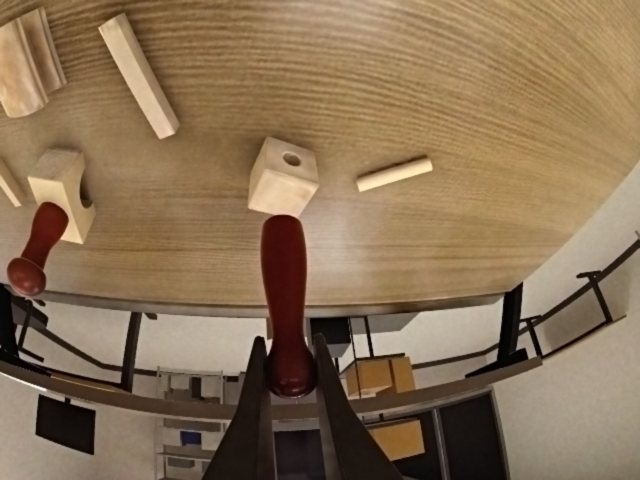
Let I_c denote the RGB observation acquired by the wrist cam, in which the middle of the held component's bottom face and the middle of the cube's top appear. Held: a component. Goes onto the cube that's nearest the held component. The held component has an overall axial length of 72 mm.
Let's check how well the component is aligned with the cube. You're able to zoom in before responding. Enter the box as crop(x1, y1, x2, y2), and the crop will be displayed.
crop(80, 0, 450, 370)
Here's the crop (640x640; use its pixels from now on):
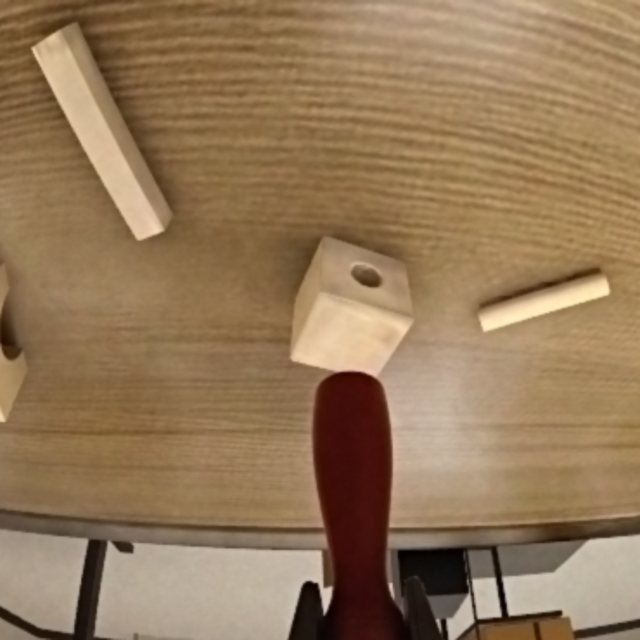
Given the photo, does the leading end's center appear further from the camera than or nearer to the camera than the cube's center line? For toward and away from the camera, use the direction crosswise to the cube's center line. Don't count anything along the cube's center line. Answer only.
nearer
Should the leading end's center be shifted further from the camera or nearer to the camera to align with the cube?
further
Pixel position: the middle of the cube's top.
(349, 342)
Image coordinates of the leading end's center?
(350, 392)
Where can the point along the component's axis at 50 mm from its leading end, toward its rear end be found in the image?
(358, 584)
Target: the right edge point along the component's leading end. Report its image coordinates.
(385, 392)
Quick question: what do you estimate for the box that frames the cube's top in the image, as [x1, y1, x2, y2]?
[288, 293, 415, 383]
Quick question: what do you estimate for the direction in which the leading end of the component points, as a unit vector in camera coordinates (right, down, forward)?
[-0.10, -0.79, 0.60]
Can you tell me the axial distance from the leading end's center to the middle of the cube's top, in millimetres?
25.7 mm
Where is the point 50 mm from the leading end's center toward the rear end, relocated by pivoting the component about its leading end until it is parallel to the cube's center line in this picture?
(356, 585)
